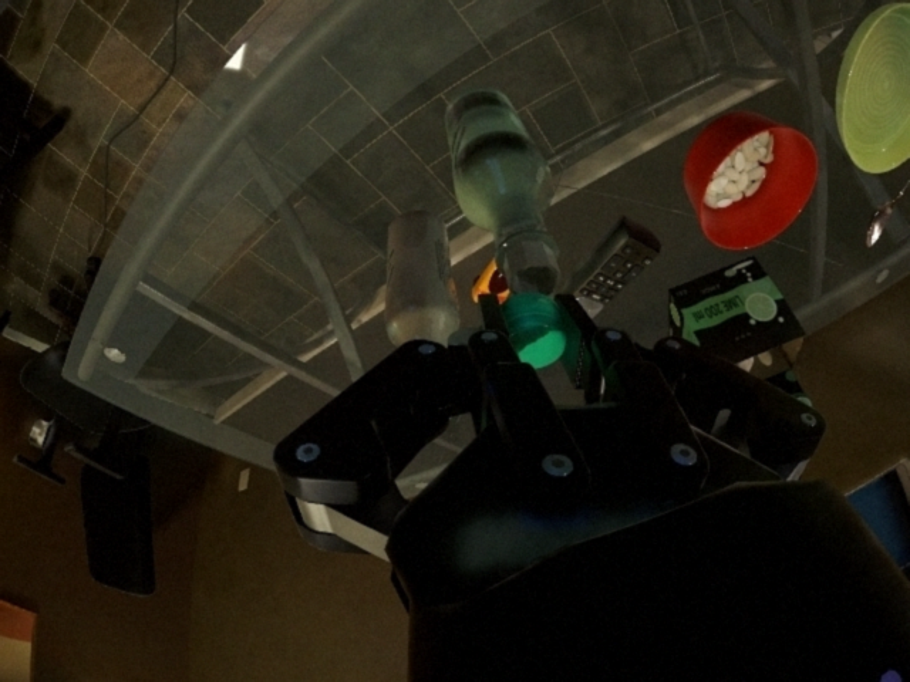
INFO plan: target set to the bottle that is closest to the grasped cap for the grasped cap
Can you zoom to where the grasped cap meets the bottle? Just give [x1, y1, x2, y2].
[450, 230, 600, 380]
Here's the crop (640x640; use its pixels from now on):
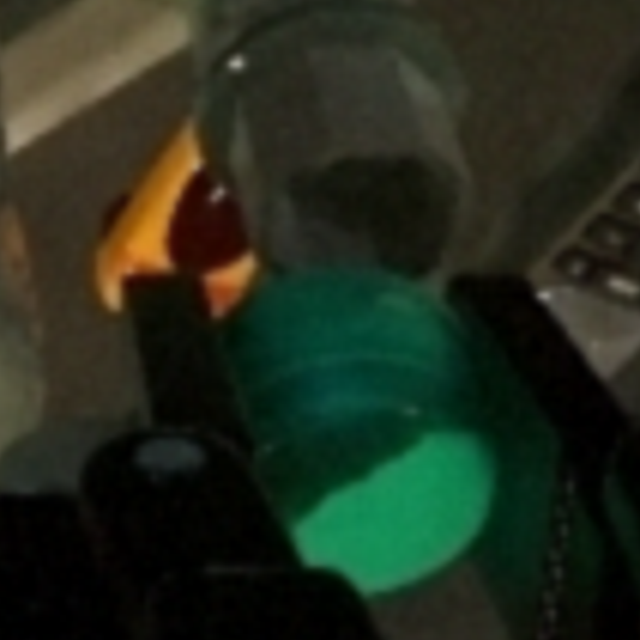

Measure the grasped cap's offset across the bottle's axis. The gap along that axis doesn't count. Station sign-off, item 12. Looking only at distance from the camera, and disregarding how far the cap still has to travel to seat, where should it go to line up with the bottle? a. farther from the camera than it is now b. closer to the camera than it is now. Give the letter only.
b

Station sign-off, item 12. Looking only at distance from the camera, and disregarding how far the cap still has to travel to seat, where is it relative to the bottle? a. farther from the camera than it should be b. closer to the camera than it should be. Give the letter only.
a

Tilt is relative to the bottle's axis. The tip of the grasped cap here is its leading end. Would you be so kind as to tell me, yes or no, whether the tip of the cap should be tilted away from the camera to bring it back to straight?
No

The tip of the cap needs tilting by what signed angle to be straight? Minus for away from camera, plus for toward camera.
+5°

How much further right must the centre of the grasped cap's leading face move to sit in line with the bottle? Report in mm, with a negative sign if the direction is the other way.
+6.7

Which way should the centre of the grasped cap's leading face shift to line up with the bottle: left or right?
right
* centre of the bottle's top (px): [364, 224]
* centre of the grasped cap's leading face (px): [328, 371]
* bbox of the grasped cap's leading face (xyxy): [186, 263, 467, 467]
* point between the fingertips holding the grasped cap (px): [318, 364]
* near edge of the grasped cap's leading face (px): [298, 269]
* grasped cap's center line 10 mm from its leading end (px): [343, 453]
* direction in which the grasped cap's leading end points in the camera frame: [-0.02, -0.75, 0.66]
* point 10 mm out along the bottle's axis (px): [389, 306]
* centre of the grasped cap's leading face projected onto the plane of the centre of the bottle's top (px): [313, 311]
